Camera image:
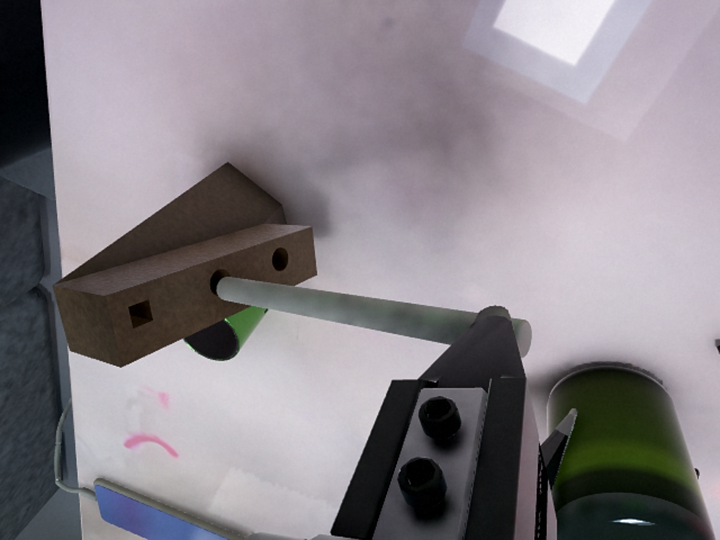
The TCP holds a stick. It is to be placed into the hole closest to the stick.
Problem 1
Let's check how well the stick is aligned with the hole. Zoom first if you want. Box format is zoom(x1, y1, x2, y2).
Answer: zoom(150, 210, 290, 350)
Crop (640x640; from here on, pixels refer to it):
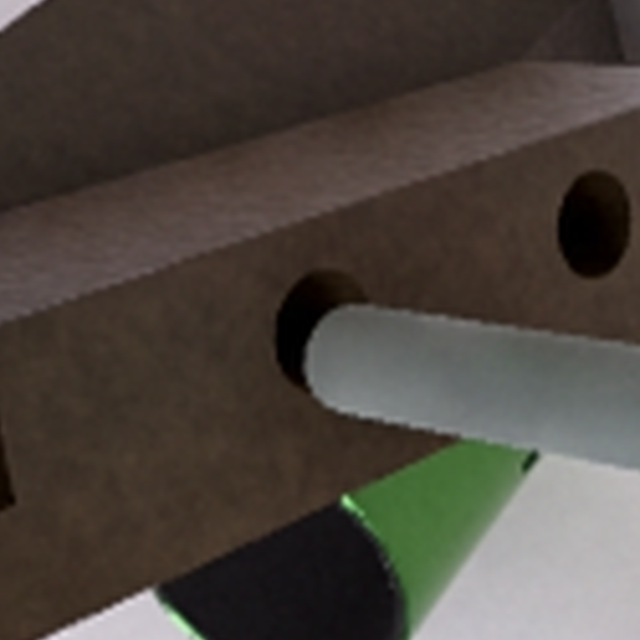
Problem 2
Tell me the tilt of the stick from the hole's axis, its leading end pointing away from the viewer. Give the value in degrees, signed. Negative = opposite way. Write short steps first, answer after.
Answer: If it were straight, the stick would be seen about 43° from end-on
It's seen about 35° from end-on
Its tail end leans 43 - 35 = 8° toward the viewer, so its leading end points away from the viewer
So: 8
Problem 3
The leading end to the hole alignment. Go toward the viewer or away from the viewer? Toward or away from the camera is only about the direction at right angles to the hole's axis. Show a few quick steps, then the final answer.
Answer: Leading end at (347, 357), hole at (324, 331)
Gap along the axis ≈ 7.4 mm
Pushed straight in, it lands at (279, 347)
Its miss has a component of 41.6 px toward the viewer
Scale that way ≈ 10.05 px/mm
Offset = 41.6 / 10.05 = 4.1 mm
So: away
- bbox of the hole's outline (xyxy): [274, 268, 372, 394]
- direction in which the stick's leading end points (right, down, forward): [-0.76, -0.07, 0.65]
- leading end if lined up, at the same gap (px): (392, 341)
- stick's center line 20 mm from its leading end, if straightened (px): (548, 388)
